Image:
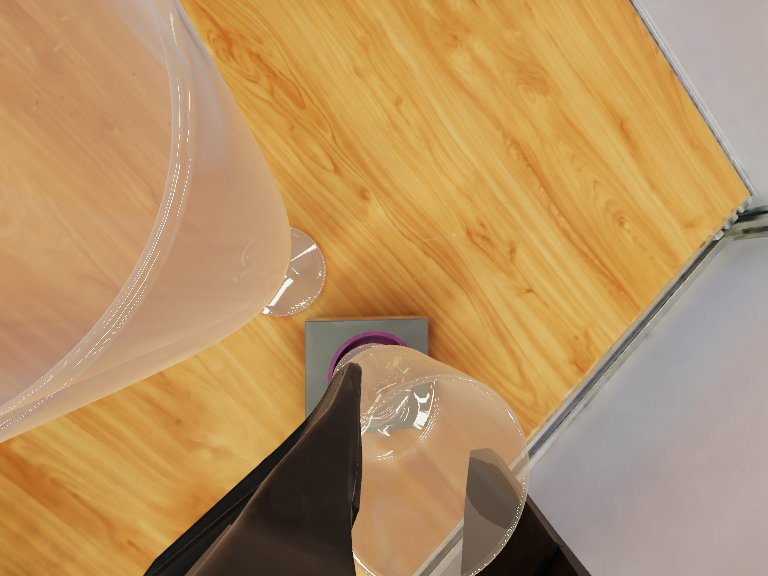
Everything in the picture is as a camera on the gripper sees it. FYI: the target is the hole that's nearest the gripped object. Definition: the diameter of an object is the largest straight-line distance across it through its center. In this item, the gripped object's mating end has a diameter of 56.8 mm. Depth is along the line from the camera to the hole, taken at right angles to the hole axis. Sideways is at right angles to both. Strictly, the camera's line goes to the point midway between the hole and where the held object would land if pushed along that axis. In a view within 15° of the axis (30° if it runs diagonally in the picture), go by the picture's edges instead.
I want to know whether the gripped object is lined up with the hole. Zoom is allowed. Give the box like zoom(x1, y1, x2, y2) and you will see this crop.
zoom(180, 236, 520, 576)
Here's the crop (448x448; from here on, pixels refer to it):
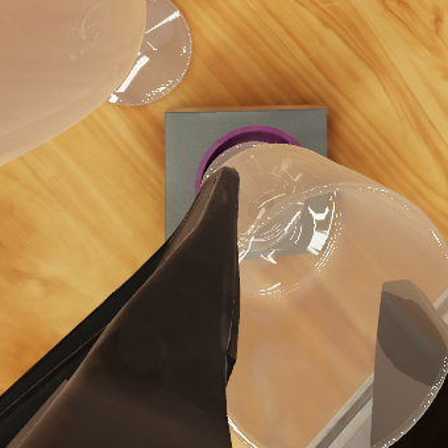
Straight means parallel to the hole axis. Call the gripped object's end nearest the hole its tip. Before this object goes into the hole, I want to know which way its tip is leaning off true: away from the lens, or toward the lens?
Away from the lens
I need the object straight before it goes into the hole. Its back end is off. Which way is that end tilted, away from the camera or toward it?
Toward the camera.
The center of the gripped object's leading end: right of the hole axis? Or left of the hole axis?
left
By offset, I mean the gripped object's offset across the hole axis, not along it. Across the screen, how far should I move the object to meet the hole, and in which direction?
3.7 mm to the right
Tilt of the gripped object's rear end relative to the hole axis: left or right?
right
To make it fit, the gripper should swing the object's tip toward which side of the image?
Right
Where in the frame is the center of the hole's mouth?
(255, 185)
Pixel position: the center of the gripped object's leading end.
(252, 194)
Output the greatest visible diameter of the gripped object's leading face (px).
110
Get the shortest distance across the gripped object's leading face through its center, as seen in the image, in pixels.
101
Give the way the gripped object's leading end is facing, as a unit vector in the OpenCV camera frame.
[-0.23, 0.05, 0.97]
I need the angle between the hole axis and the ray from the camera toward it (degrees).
19
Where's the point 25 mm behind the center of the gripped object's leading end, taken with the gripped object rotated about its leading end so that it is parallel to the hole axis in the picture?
(260, 212)
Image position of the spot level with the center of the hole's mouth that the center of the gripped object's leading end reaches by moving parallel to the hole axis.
(249, 187)
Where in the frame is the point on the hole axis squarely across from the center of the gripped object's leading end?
(259, 191)
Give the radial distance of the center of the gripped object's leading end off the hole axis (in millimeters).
3.7
